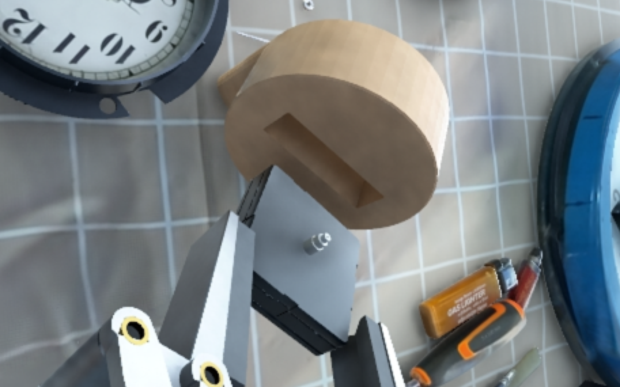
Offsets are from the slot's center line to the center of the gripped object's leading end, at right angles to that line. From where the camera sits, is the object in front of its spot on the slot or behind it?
behind
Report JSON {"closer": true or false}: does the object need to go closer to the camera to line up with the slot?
{"closer": true}
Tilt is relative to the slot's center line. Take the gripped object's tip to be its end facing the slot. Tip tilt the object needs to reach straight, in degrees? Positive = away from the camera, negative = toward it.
-13.8°
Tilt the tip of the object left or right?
Right
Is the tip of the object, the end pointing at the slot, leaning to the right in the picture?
No
